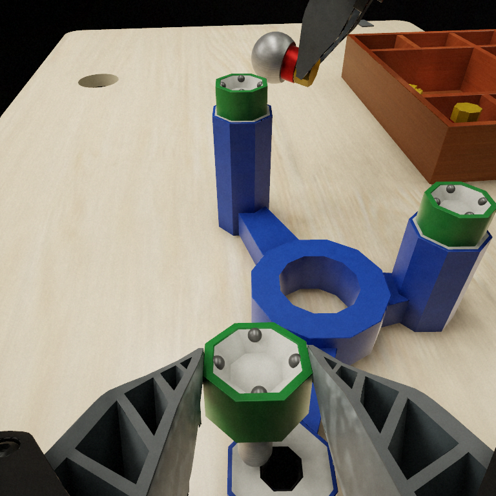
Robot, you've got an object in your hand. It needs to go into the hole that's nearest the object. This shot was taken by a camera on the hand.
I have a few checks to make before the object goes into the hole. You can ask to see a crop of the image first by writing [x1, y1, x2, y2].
[180, 336, 340, 496]
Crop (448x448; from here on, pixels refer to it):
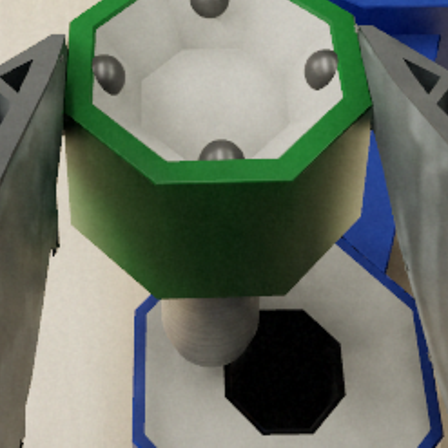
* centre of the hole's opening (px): [283, 370]
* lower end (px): [210, 330]
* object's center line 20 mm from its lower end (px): [212, 221]
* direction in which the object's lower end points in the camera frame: [0.00, 0.86, 0.51]
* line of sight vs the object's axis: 33°
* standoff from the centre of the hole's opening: 3.0 mm
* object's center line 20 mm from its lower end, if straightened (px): [211, 251]
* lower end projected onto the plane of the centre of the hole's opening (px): [209, 341]

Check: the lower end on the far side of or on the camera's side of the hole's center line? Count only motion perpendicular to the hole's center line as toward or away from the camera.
far side

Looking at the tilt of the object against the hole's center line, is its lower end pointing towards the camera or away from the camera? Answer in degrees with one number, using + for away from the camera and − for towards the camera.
-10

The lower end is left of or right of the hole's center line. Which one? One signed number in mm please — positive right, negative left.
-9.0
